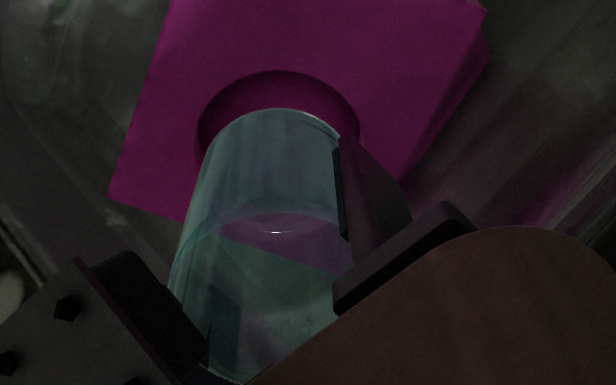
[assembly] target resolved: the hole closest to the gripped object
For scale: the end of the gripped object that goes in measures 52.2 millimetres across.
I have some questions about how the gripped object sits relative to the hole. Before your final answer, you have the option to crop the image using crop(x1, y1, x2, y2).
crop(100, 10, 460, 370)
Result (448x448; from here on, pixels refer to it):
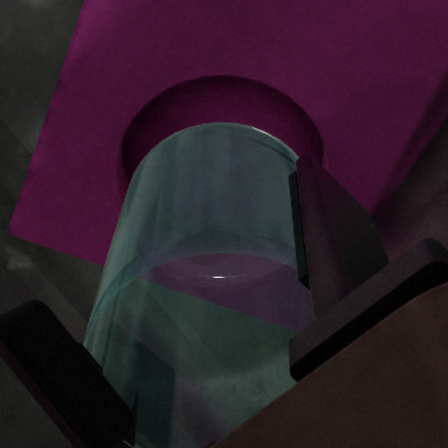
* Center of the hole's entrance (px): (222, 176)
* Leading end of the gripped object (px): (221, 205)
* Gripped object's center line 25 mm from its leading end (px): (222, 253)
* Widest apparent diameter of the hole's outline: 212 px
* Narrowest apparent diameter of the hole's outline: 191 px
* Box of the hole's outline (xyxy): [116, 75, 328, 267]
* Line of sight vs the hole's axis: 26°
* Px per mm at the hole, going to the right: 3.7
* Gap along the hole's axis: 7 mm
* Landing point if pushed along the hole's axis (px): (222, 194)
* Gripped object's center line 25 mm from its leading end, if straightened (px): (221, 252)
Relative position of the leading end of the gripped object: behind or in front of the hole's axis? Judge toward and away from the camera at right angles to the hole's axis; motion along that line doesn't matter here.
Behind
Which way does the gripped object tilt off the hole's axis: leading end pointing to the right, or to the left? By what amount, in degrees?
1° left
